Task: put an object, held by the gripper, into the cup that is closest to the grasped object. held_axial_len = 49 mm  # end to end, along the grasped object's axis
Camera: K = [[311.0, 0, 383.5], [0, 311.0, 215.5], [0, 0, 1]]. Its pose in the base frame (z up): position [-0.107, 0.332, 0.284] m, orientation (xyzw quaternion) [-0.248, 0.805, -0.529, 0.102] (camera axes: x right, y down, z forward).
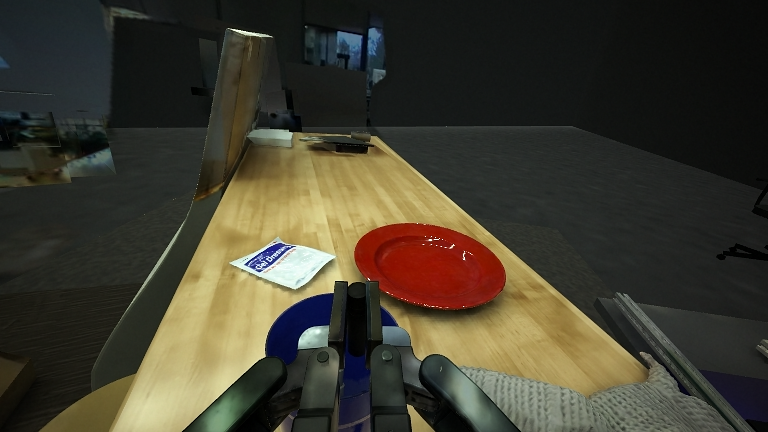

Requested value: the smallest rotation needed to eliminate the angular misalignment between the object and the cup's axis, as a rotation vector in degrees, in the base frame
[9, 2, 0]
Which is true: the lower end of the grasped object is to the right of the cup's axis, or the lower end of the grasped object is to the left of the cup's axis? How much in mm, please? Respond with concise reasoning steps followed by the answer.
Lower end at [357, 347], cup at [336, 335]
Gap along the axis ≈ 12.3 mm
Pushed straight in, it lands at [356, 362]
Its miss has a component of 21.8 px to the right
Scale that way ≈ 1.6 px/mm
Offset = 21.8 / 1.6 = 13.6 mm
So: 13.6 mm right
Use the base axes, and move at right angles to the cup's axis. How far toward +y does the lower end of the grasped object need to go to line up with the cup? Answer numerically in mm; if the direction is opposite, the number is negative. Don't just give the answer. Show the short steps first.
Move to the right ≈ -13.6 mm, along [-0.83, -0.56, 0.00]
Move away from the viewer ≈ 20.1 mm, along [0.56, -0.83, 0.00]
y: -13.6 × -0.56 + 20.1 × -0.83 = -9.1 mm
So: -9.1
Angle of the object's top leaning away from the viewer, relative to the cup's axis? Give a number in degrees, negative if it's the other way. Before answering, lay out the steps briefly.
If it were straight, the object would be seen about 42° from end-on
It's seen about 33° from end-on
Its top leans 42 - 33 = 9° toward the viewer, so its lower end points away from the viewer
So: -9
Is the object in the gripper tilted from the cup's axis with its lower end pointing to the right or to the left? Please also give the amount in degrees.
3° right
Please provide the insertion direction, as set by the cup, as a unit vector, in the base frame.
[0.00, 0.00, -1.00]
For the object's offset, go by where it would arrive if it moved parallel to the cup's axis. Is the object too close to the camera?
Yes.
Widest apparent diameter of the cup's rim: 133 px
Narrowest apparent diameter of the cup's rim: 102 px
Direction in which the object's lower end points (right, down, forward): [-0.05, 0.83, 0.55]
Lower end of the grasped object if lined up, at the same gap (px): [337, 321]
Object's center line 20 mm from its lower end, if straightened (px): [360, 321]
